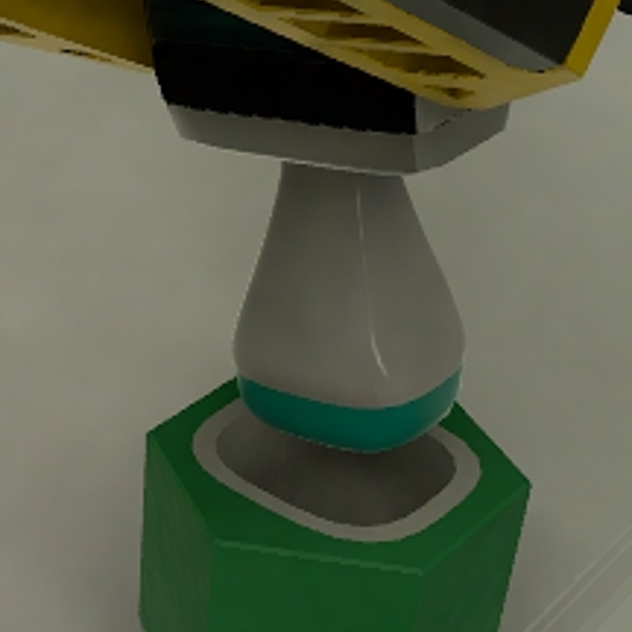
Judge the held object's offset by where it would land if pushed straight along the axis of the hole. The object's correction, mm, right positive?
-1.3 mm
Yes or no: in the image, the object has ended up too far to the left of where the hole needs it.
No
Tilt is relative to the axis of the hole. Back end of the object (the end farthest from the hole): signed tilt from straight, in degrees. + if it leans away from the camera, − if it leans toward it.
5°
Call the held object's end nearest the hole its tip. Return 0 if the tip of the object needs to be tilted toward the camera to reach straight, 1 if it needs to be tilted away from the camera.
1
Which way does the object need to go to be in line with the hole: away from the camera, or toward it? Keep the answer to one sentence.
It needs to go toward the camera.
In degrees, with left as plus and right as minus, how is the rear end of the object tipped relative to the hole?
+9°
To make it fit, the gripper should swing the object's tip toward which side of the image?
Left
